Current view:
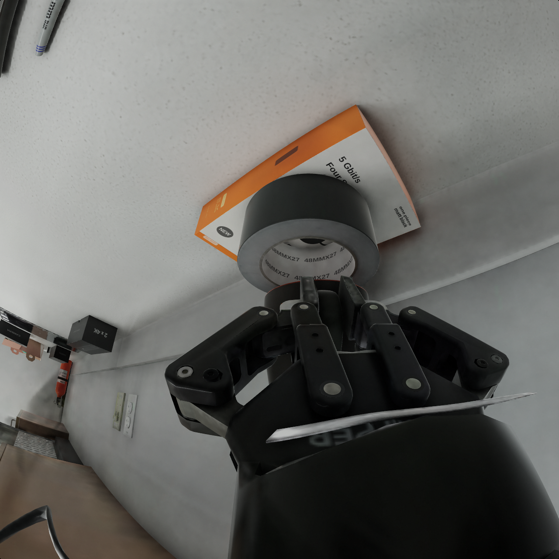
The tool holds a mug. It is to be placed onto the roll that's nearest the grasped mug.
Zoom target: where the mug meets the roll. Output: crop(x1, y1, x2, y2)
crop(200, 130, 450, 380)
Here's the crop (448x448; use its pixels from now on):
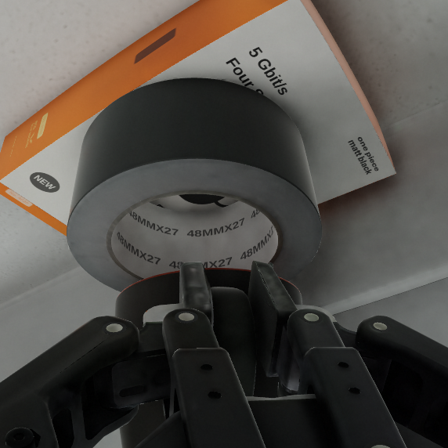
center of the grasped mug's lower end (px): (208,304)
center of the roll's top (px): (194,247)
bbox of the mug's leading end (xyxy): [115, 266, 301, 331]
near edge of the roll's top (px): (189,157)
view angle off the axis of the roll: 56 degrees
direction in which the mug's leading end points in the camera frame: [0.02, -0.91, 0.41]
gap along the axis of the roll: 18.9 mm
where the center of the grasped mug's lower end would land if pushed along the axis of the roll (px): (207,270)
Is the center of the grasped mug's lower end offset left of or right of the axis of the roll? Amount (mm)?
6.0 mm right
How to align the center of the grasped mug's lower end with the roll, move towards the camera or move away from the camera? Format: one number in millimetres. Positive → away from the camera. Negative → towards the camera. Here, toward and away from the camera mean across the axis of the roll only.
-20.5
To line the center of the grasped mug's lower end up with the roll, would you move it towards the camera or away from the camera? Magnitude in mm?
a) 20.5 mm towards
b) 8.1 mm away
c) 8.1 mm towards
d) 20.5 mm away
a
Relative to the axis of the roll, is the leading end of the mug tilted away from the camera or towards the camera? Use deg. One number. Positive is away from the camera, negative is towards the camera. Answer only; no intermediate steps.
-7
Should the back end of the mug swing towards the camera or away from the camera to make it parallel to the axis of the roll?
towards
